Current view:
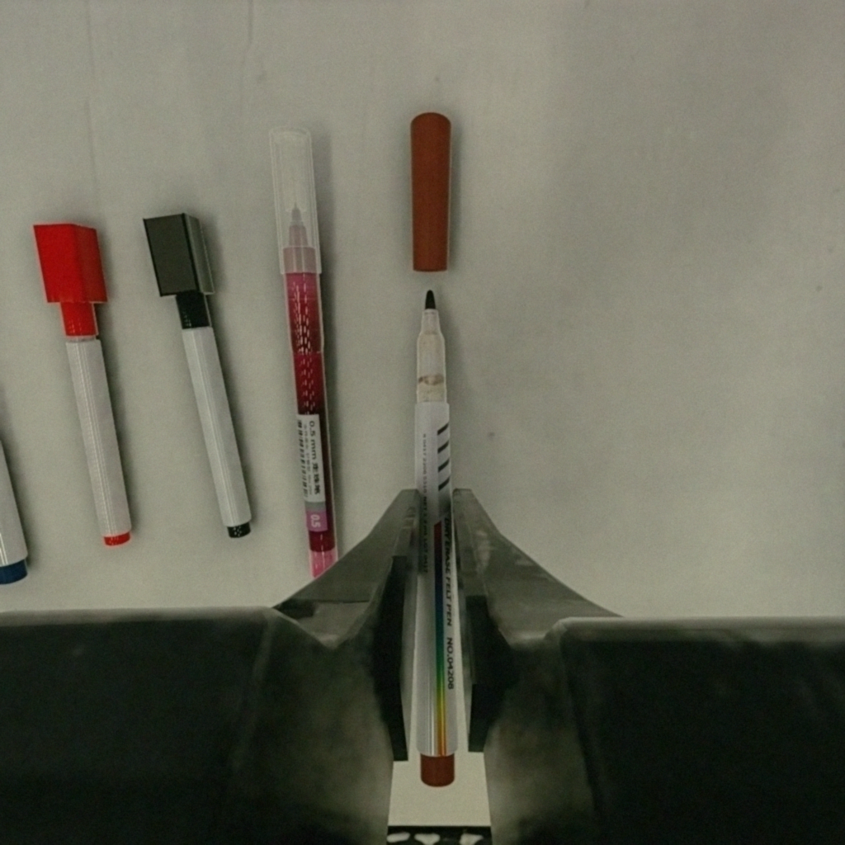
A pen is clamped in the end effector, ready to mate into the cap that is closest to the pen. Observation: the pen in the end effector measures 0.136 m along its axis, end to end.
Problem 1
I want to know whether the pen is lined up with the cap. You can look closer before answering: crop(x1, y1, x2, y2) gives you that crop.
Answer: crop(370, 240, 520, 390)
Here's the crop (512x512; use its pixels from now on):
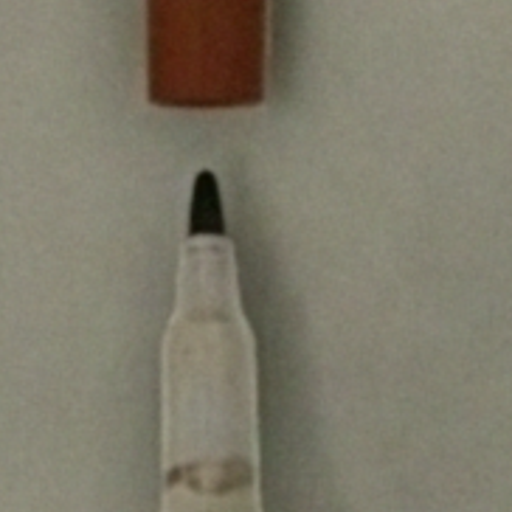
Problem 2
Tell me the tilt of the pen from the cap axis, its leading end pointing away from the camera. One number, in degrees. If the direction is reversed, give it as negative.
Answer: 24
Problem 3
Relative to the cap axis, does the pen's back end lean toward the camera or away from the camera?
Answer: Toward
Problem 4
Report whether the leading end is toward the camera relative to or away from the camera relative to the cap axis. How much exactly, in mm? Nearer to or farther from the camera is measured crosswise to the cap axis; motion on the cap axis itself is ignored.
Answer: Can't tell exactly from this view: somewhere between 9 mm toward and 10 mm away. A closer look or another angle would help.
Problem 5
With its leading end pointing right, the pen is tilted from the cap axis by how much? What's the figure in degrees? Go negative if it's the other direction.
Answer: -1
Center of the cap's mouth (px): (206, 105)
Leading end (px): (205, 170)
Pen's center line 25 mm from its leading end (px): (209, 434)
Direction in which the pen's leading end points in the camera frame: [-0.01, -0.98, 0.19]
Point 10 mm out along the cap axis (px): (206, 219)
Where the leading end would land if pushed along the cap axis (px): (205, 105)
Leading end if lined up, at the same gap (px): (206, 170)
